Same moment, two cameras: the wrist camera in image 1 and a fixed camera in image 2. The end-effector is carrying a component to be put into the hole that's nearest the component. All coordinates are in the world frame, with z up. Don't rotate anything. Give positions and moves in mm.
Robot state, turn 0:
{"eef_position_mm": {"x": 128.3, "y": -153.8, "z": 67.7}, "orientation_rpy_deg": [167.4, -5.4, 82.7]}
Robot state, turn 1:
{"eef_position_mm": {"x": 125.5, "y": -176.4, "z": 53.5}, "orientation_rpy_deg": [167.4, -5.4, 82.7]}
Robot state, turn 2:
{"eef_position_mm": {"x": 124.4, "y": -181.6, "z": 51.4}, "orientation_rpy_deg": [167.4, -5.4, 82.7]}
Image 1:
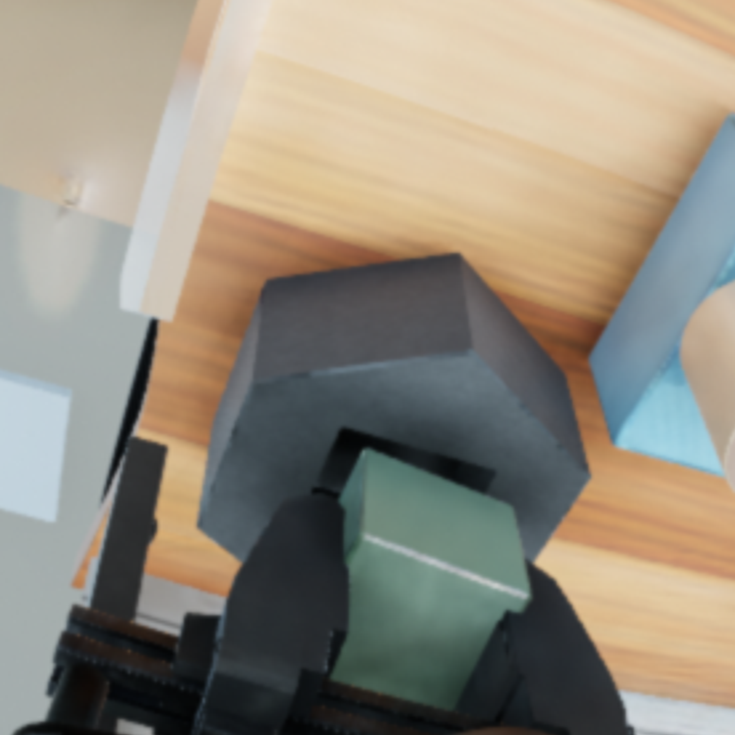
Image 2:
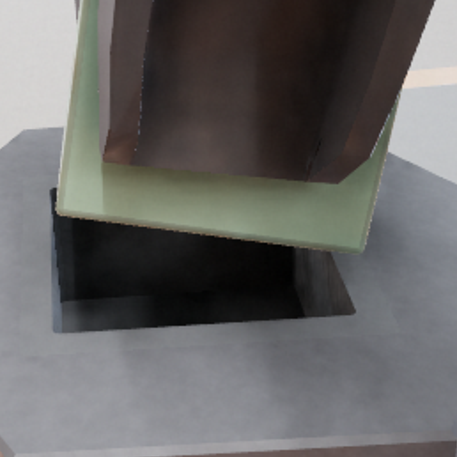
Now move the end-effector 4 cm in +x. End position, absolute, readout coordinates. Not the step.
{"x": 164.4, "y": -181.6, "z": 51.4}

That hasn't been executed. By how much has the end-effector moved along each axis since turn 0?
{"x": -3.9, "y": -27.8, "z": -16.3}

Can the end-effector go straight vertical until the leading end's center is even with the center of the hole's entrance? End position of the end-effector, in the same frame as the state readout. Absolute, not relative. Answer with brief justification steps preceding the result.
Now at {"x": 124.4, "y": -181.6, "z": 51.4}
Move by {"x": 0.0, "y": 0.0, "z": -9.3}
x: 124.4 + 0.0 = 124.4
y: -181.6 + 0.0 = -181.6
z: 51.4 - 9.3 = 42.1
=> {"x": 124.4, "y": -181.6, "z": 42.1}
